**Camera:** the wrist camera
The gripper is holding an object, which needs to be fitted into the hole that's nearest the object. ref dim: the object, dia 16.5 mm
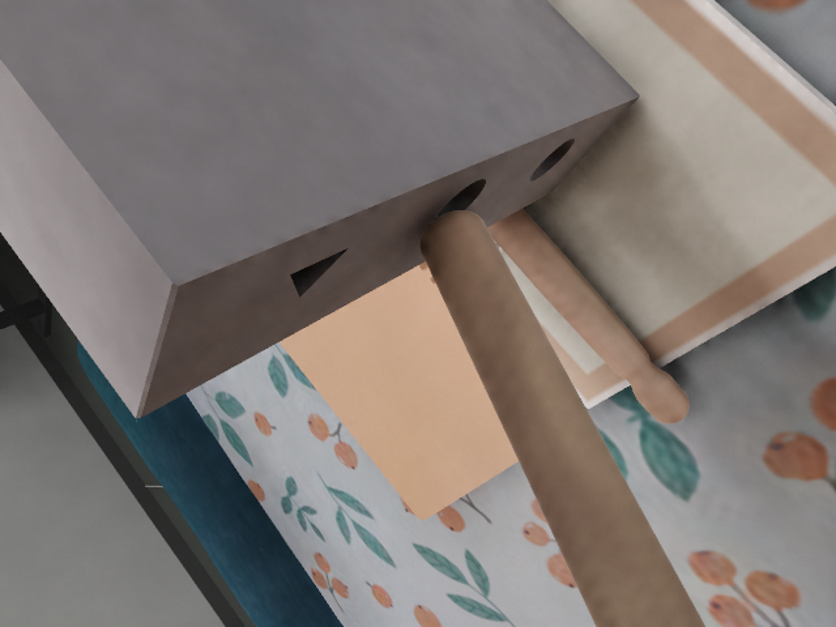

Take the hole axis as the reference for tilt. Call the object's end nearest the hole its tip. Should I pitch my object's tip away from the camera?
No.
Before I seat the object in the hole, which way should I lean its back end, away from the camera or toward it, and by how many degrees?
Away from the camera, by 22 degrees.
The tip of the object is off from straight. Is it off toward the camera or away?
away
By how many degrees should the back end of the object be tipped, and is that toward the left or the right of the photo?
11°, toward the right.
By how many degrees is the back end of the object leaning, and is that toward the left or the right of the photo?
11°, toward the left.
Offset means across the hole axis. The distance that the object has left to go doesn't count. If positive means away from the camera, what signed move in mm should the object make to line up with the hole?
+4.9 mm
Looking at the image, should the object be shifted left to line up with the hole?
No
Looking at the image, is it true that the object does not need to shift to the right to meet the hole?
No
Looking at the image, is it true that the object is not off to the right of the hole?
Yes
